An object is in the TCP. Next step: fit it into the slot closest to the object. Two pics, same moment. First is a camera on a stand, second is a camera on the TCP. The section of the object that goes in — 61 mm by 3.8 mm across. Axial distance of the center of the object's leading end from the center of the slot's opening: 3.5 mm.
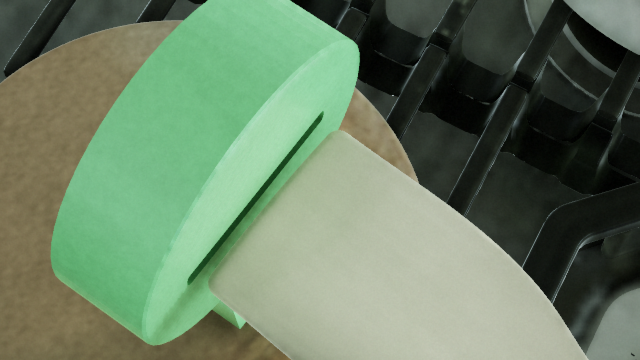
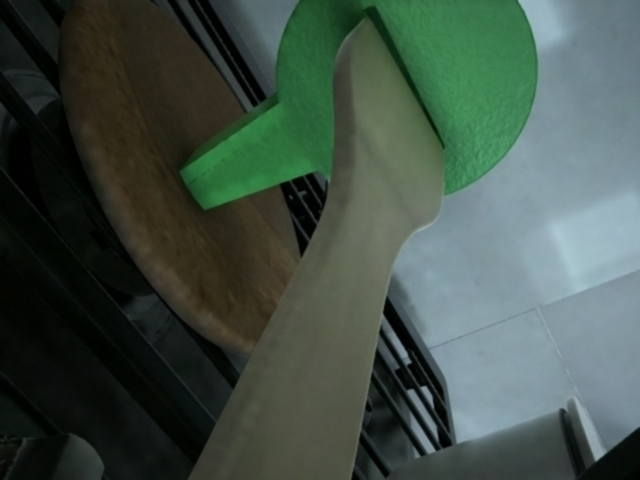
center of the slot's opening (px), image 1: x=257, y=196
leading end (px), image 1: x=268, y=202
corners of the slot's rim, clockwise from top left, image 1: x=324, y=108, x=323, y=118, x=187, y=287, x=186, y=279
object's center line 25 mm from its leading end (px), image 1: x=339, y=257
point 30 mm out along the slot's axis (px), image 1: x=345, y=256
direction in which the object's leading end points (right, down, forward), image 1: [-0.79, -0.60, 0.12]
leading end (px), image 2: x=405, y=85
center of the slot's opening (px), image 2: x=404, y=82
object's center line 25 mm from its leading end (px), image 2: x=399, y=103
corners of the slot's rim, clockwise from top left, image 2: x=358, y=11, x=374, y=3, x=446, y=149, x=432, y=156
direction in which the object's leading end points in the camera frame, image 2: [0.18, -0.44, 0.88]
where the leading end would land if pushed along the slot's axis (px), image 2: x=404, y=83
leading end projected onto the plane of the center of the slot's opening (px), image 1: x=258, y=195
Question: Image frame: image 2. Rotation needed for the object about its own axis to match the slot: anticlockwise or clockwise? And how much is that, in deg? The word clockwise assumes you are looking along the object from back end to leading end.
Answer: 3° clockwise
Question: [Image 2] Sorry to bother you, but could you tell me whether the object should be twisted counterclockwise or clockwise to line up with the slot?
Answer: Clockwise
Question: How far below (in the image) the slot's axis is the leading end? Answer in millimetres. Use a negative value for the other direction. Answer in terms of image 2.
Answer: 0.2
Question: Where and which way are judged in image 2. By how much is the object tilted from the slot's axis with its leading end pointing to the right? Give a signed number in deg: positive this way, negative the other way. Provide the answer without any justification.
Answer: 6
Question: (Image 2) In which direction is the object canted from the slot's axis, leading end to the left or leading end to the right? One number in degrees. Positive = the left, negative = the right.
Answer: -6
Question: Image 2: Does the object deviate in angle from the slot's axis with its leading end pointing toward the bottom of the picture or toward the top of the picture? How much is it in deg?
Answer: 1° up
